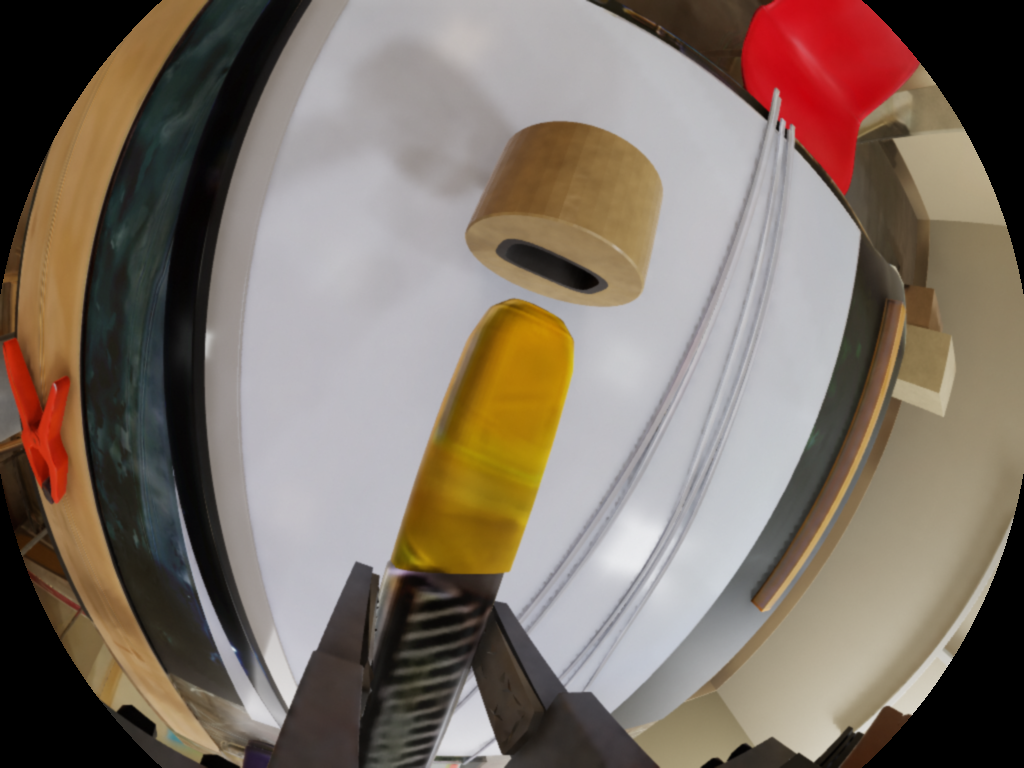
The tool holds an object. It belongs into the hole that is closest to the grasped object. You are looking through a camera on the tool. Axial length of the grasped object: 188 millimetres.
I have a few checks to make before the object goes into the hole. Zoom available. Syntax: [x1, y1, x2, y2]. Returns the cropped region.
[280, 20, 830, 570]
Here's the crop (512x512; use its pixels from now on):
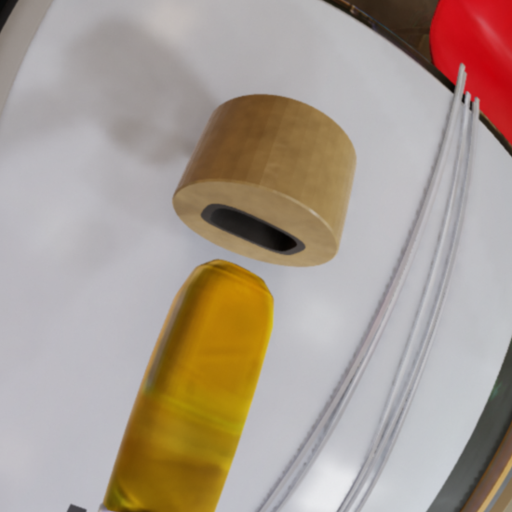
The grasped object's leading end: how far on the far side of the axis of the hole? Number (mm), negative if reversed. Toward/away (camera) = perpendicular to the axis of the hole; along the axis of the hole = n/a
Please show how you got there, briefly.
Leading end at (238, 269), hole at (253, 230)
Gap along the axis ≈ 18.0 mm
Pushed straight in, it lands at (255, 218)
Its miss has a component of 12.9 px closer to the camera
Scale that way ≈ 1.24 px/mm
Offset = 12.9 / 1.24 = 10.4 mm
Final answer: -10.4
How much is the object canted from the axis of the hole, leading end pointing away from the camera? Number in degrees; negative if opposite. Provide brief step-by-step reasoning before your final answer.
If it were straight, the object would be seen about 74° from end-on
It's seen about 58° from end-on
Its rear end leans 74 - 58 = 16° closer to the camera, so its leading end points farther from the camera
Final answer: +16
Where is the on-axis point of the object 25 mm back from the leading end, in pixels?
(214, 346)
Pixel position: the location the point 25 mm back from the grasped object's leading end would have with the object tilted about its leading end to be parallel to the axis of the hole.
(212, 349)
